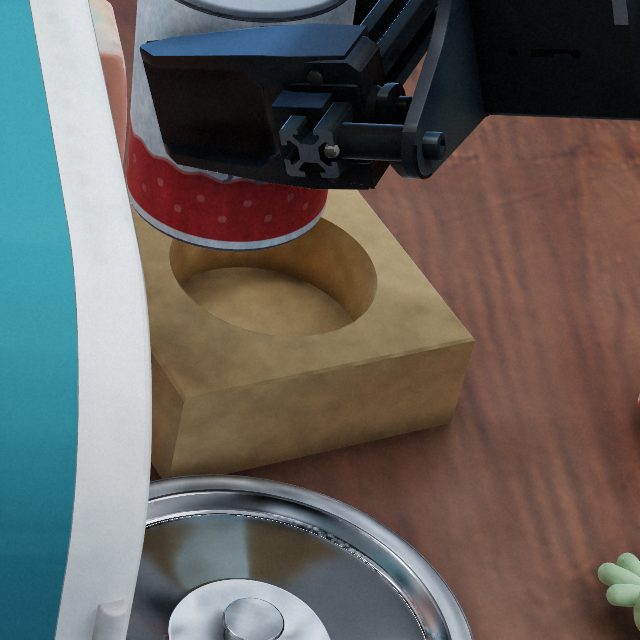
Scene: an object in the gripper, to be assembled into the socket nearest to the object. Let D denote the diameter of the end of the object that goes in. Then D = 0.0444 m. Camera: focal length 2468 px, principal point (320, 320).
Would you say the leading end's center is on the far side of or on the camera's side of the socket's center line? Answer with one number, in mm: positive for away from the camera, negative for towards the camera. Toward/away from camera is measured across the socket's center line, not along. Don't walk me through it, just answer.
-23
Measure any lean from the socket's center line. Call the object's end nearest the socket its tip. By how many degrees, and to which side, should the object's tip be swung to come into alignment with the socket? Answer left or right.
4 degrees, left
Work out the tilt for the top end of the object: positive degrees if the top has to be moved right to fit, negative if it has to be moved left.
+4°
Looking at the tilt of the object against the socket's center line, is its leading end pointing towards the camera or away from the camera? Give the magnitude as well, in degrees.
towards, 1°
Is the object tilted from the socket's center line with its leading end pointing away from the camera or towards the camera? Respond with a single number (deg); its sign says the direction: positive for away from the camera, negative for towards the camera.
-1
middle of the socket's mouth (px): (273, 267)
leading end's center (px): (226, 193)
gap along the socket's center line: 35 mm
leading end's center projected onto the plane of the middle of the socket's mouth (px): (202, 315)
